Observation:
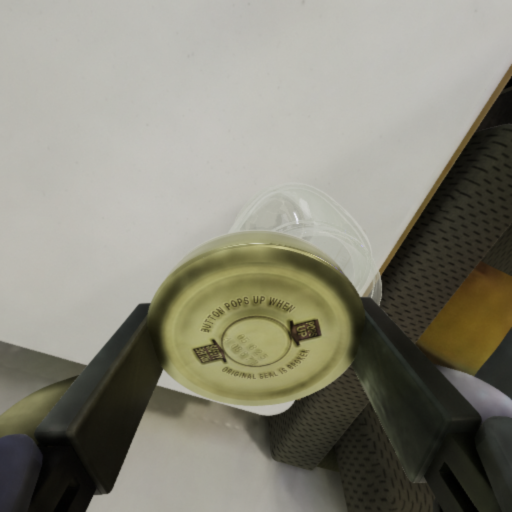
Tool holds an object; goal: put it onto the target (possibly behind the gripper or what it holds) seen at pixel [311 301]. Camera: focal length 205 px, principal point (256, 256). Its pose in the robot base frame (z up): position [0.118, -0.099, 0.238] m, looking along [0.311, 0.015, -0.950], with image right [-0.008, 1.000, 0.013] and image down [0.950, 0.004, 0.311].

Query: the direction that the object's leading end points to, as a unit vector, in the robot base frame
[-0.13, 0.00, -0.99]
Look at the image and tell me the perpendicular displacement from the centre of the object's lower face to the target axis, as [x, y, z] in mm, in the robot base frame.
[-1.0, 22.1, 0.0]
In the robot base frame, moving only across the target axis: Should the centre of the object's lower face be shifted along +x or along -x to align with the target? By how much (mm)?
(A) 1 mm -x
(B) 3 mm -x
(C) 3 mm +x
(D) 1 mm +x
A
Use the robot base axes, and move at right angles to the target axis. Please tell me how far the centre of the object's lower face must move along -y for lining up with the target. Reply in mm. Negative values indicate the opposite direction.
-22
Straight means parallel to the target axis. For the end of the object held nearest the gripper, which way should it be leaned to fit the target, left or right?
right
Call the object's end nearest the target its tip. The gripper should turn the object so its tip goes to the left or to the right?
So the tip goes to the left.
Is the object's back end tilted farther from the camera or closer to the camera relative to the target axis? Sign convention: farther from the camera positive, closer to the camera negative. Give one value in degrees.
7
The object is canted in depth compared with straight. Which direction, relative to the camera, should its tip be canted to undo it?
Away from the camera
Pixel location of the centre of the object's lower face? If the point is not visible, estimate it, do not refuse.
(256, 318)
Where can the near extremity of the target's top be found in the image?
(296, 232)
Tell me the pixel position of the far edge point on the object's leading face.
(277, 377)
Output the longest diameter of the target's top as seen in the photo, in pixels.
145 px
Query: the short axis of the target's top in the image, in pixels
124 px
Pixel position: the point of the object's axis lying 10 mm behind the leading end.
(256, 342)
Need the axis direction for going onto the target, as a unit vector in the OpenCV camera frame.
[-0.01, -0.31, 0.95]
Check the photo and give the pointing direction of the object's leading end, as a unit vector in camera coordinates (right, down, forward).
[-0.02, -0.43, 0.90]
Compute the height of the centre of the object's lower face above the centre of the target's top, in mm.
10 mm
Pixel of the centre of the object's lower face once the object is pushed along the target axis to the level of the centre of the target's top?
(255, 303)
